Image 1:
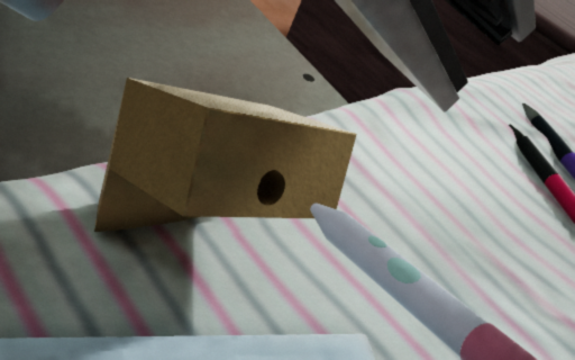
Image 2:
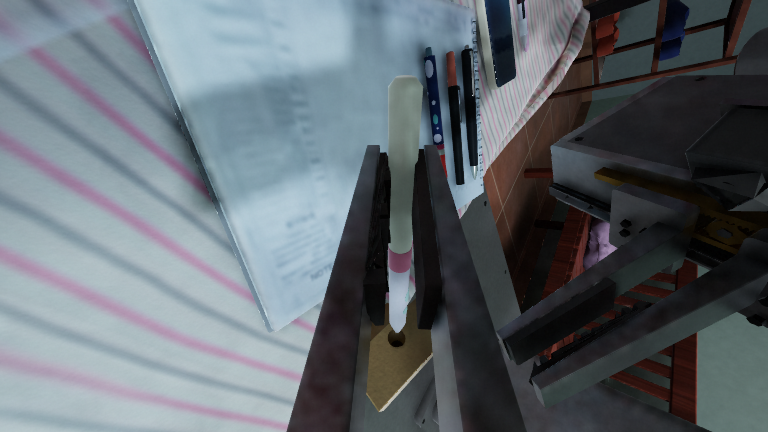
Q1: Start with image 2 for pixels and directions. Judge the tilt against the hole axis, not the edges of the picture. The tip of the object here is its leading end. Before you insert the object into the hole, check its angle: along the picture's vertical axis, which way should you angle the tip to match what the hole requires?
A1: Up

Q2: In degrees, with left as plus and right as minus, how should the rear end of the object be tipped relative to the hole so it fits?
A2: +2°

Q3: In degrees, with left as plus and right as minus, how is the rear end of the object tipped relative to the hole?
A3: -2°

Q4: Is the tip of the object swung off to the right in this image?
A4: No.
